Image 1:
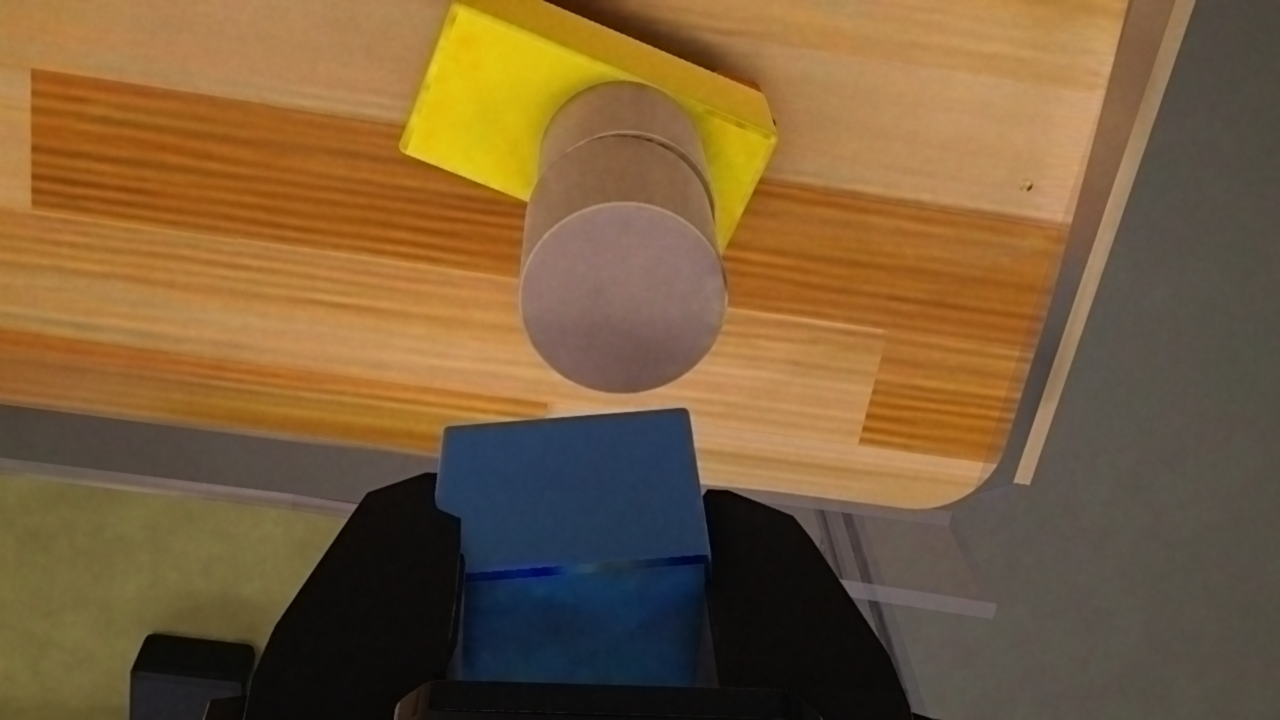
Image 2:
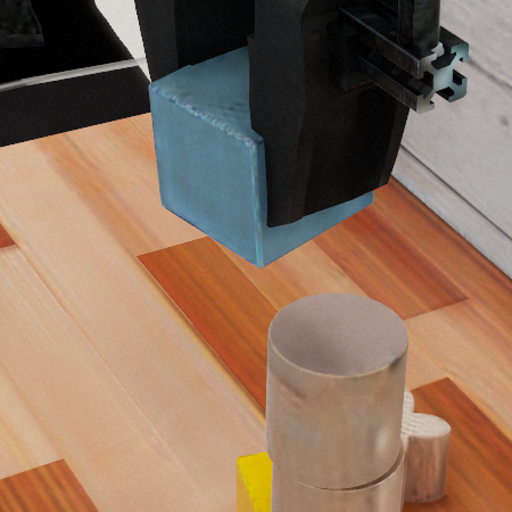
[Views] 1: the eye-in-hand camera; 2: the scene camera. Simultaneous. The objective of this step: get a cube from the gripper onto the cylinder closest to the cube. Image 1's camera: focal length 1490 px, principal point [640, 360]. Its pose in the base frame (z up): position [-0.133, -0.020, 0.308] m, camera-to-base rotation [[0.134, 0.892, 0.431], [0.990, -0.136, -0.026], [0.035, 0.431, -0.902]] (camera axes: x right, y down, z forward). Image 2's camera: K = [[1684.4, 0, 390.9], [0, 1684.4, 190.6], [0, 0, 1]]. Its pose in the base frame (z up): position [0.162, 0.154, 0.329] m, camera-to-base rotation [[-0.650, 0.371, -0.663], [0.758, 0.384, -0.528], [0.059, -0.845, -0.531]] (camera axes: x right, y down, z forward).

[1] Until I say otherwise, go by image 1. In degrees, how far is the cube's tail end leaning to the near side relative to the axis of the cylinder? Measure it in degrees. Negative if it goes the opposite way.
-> -5
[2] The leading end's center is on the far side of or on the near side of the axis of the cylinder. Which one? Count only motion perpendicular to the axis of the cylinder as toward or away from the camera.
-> far side
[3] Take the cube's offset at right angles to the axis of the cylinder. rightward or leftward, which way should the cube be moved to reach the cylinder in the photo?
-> rightward
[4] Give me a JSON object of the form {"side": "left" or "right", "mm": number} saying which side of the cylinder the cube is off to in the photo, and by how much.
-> {"side": "left", "mm": 6.8}
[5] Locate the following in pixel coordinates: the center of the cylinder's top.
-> [623, 302]
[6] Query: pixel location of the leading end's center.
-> [576, 517]
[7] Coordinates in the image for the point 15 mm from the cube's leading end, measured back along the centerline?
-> [576, 596]
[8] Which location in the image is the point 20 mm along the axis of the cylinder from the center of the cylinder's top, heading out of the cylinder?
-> [627, 364]
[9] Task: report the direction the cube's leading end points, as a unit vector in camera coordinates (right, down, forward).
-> [-0.04, -0.51, 0.86]
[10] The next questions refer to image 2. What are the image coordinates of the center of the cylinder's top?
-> [338, 332]
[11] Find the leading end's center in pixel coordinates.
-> [267, 205]
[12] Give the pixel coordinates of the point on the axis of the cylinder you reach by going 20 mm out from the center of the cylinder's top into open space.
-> [342, 252]
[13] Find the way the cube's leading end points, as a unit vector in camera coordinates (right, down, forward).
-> [0.00, 0.81, 0.58]
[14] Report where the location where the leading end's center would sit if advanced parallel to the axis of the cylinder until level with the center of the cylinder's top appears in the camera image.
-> [264, 341]
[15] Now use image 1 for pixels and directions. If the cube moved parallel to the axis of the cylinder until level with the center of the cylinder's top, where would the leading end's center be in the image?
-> [576, 394]
